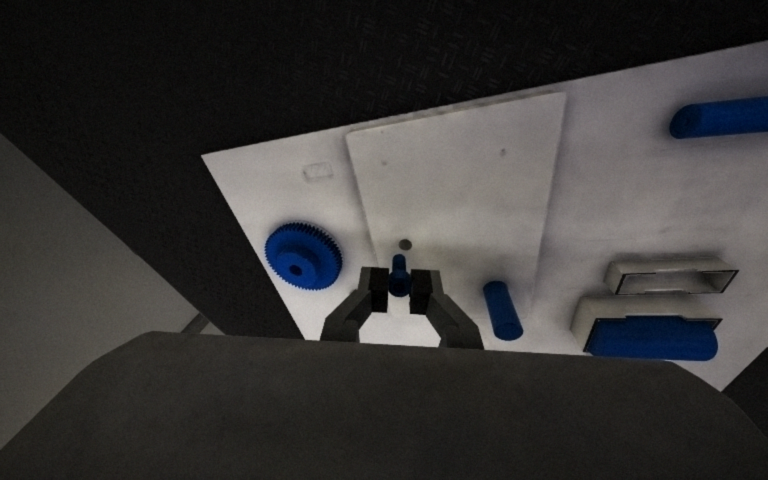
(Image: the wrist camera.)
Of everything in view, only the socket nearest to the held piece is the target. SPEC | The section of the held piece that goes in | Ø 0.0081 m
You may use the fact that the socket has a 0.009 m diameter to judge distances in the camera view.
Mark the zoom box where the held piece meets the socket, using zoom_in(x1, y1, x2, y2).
zoom_in(360, 220, 460, 320)
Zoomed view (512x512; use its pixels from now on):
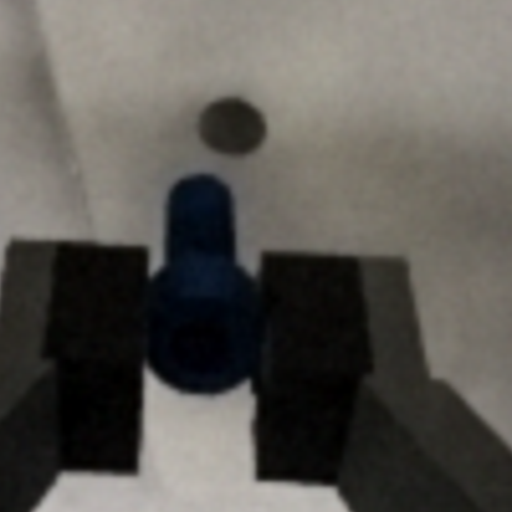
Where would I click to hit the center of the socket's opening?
(231,128)
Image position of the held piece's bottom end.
(199,202)
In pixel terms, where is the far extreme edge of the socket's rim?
(226,155)
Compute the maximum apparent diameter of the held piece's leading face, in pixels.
67 px
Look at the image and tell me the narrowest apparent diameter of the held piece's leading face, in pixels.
56 px
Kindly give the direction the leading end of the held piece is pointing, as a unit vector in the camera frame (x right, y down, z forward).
[0.04, -0.45, 0.89]
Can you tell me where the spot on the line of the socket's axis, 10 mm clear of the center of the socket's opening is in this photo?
(224,172)
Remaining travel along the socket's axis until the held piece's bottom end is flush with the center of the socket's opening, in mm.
16.4 mm
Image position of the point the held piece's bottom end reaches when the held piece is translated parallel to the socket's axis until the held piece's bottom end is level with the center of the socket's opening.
(213,128)
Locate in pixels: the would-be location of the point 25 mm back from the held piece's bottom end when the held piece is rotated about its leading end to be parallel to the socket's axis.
(173,346)
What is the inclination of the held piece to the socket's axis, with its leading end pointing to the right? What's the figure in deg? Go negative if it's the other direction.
-6
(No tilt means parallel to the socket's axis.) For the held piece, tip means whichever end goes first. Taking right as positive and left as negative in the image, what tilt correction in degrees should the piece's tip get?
6°
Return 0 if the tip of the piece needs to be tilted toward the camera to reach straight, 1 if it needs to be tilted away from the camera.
0
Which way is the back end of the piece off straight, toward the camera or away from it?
Toward the camera, by 7°.
